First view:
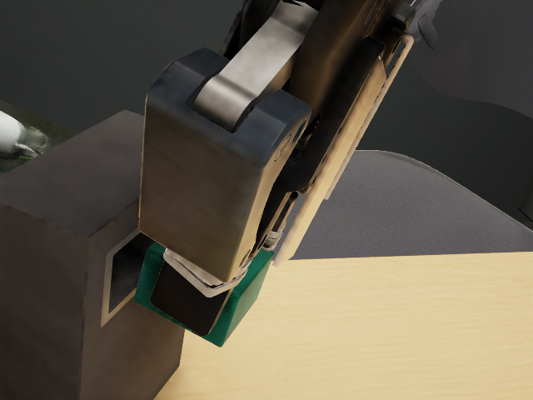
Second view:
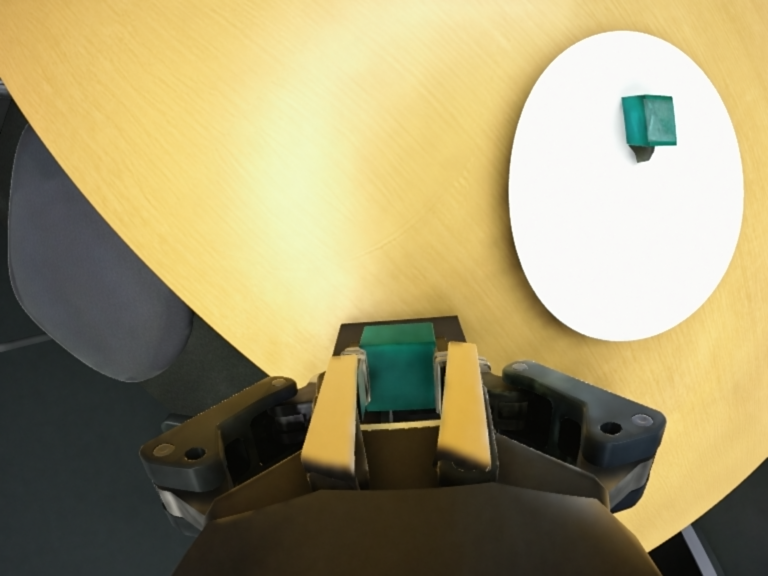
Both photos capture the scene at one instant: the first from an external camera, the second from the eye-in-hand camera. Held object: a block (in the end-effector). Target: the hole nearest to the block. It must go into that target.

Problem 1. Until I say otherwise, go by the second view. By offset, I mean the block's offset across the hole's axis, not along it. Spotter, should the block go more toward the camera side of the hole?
Yes
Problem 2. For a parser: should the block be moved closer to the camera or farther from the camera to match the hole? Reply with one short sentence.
It should be moved closer to the camera.
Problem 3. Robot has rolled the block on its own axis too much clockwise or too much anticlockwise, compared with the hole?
clockwise
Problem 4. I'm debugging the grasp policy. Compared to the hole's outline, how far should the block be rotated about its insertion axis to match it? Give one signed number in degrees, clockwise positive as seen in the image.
-2°
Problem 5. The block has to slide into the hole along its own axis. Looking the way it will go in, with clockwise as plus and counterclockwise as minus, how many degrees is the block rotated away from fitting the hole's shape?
+2°
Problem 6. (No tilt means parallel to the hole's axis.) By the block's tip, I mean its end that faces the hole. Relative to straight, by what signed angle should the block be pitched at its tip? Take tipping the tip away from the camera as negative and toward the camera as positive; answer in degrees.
-7°
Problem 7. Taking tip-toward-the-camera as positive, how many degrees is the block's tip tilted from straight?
7 degrees
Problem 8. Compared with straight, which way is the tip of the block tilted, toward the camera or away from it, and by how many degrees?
Toward the camera, 7°
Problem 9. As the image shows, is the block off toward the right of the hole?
No
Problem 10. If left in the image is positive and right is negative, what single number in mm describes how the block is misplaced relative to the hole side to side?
+10.2 mm
